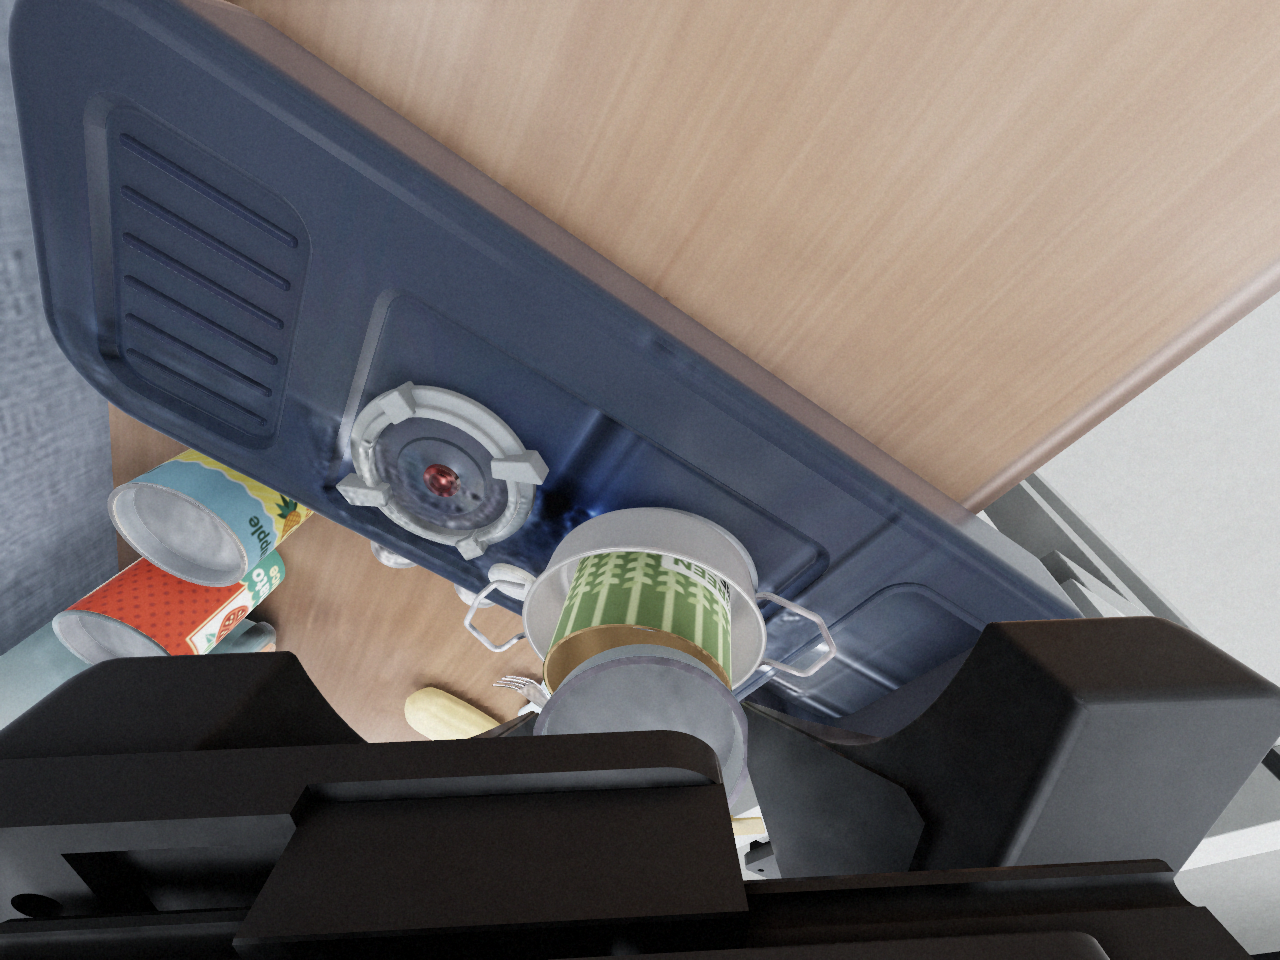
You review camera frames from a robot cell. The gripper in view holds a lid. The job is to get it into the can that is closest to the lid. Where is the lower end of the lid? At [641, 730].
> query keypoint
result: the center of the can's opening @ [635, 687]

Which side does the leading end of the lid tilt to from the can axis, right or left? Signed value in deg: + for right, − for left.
-7
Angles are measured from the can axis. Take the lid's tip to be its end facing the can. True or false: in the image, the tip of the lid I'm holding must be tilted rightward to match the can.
True
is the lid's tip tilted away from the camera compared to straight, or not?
yes
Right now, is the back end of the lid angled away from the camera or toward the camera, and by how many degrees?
Toward the camera, 23 degrees
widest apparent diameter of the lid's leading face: 192 px
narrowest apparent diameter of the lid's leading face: 166 px
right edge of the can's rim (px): [726, 703]
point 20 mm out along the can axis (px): [626, 748]
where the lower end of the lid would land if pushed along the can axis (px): [646, 688]
